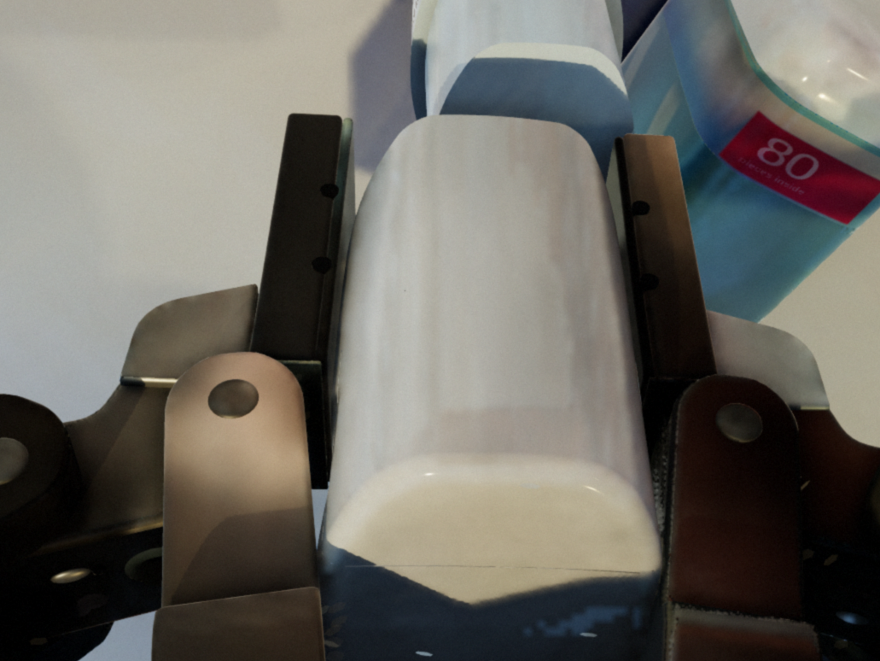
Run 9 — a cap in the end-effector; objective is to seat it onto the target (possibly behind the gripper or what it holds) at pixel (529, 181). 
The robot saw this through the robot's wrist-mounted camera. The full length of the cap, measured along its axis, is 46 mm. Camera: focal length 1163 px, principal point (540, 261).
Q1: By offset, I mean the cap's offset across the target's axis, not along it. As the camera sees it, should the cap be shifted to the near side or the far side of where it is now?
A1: the far side
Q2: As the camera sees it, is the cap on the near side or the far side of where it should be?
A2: the near side
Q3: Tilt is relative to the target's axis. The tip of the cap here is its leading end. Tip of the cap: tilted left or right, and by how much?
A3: Right by 2°
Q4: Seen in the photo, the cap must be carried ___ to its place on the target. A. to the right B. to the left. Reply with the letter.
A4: A
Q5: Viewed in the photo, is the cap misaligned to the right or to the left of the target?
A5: Left
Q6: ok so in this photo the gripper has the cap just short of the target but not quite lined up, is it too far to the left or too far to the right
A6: too far to the left
